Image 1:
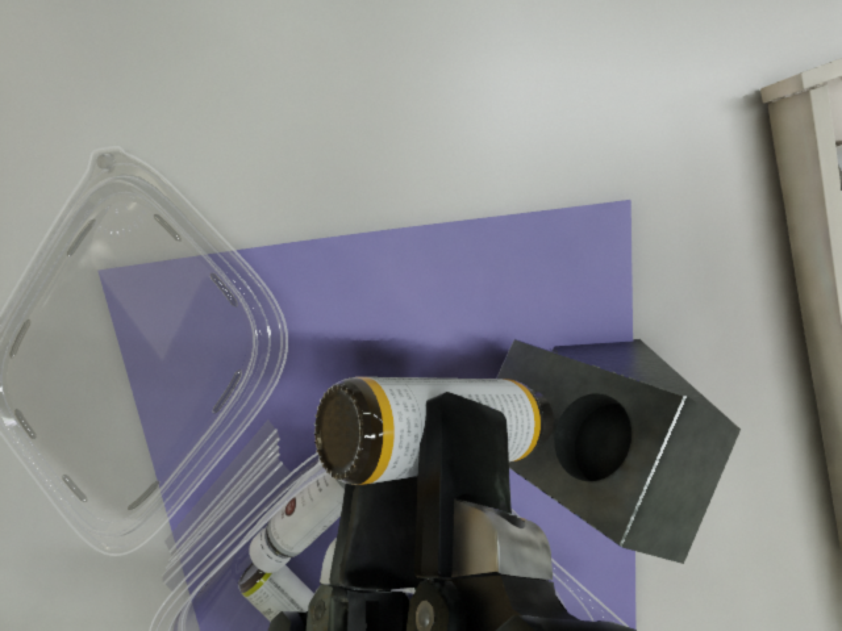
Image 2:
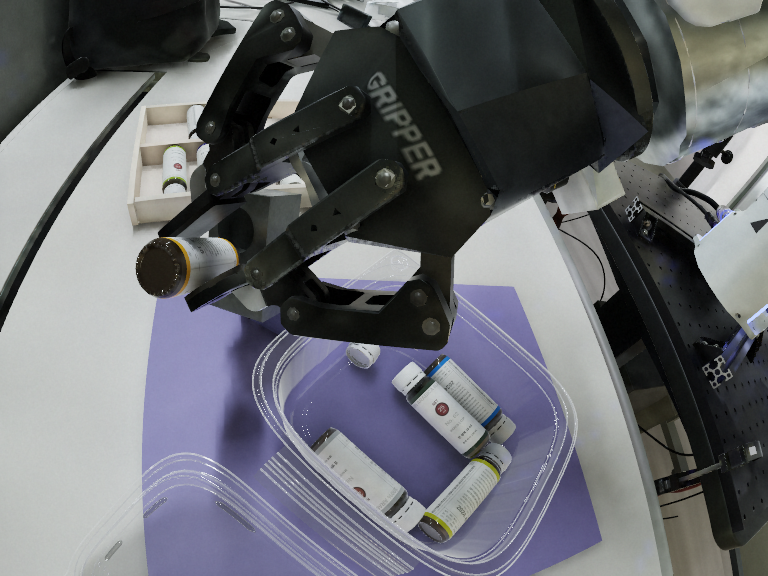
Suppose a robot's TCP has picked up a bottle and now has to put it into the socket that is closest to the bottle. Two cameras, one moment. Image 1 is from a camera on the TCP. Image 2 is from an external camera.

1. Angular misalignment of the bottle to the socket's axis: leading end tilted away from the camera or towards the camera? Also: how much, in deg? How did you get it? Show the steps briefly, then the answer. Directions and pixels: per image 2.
If it were straight, the bottle would be seen about 42° from end-on
It's seen about 24° from end-on
Its back end leans 42 - 24 = 18° towards the camera, so its leading end points away from the camera
=> 18 degrees away
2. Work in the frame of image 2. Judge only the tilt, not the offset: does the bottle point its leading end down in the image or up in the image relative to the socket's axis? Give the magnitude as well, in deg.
5 degrees down
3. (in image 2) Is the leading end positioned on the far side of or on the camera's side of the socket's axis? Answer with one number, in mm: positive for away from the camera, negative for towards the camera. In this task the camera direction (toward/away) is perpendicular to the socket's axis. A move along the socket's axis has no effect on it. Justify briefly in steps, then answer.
Image 2: leading end at (225, 260), socket at (235, 230)
Image 1: leading end at (529, 418), socket at (590, 436)
Let g be the gap along the axis, d the offset away from image 2's camera, and s the offset downward in image 2
s ≈ 14.9 mm
In image 2 it looks 8.2 mm out along the axis: 0.64 g + 0.77 d - 0.04 s = 8.2
In image 1 it looks 2.7 mm across the axis (down is positive): -0.95 d + 0.32 s = 2.7
Solving: g = 11.1 mm, d = 2.2 mm
=> 2.2
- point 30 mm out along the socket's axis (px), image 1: (524, 406)
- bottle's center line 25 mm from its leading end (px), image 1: (475, 421)
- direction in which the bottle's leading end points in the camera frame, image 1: [0.76, 0.10, 0.65]
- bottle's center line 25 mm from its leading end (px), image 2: (205, 262)
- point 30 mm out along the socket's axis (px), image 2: (198, 237)
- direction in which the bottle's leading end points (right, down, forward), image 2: [0.01, -0.11, 0.99]
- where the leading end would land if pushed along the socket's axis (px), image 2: (238, 256)
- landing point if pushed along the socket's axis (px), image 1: (551, 427)
